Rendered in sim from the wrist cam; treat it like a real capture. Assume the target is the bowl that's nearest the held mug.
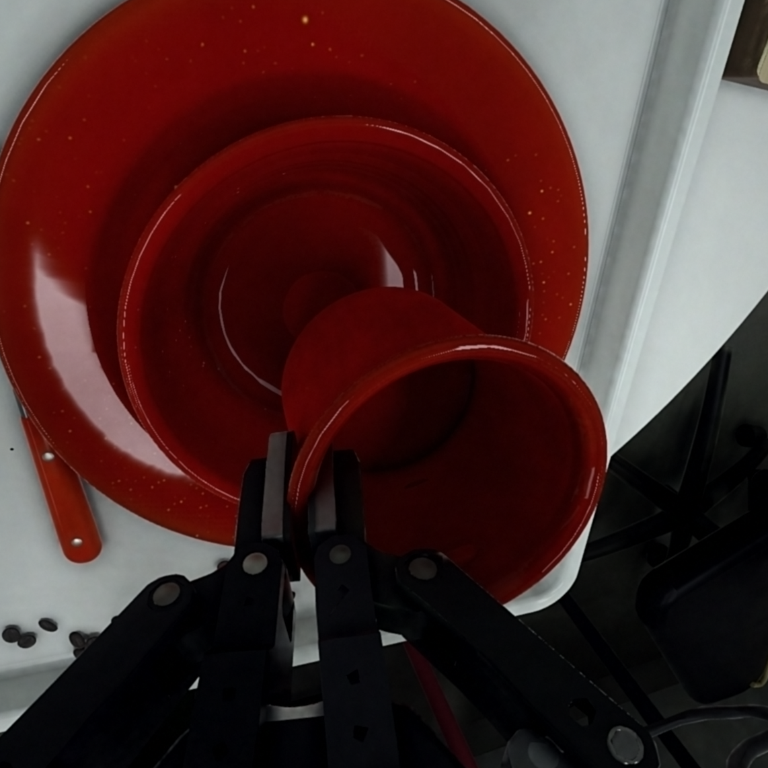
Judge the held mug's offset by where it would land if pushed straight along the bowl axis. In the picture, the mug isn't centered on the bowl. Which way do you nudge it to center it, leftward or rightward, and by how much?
Leftward, 11 mm
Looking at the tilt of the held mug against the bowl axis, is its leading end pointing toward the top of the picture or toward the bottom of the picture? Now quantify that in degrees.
5° down
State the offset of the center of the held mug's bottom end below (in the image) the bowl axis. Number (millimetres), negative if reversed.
11
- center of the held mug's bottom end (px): (382, 385)
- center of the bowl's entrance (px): (347, 351)
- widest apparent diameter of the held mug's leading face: 200 px
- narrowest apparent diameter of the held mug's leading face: 178 px
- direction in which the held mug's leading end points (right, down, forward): [-0.26, -0.42, 0.87]
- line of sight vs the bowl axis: 27°
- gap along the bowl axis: 11 mm
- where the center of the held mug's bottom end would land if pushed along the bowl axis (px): (374, 373)
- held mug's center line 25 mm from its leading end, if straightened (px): (402, 416)
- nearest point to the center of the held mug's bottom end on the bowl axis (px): (354, 362)
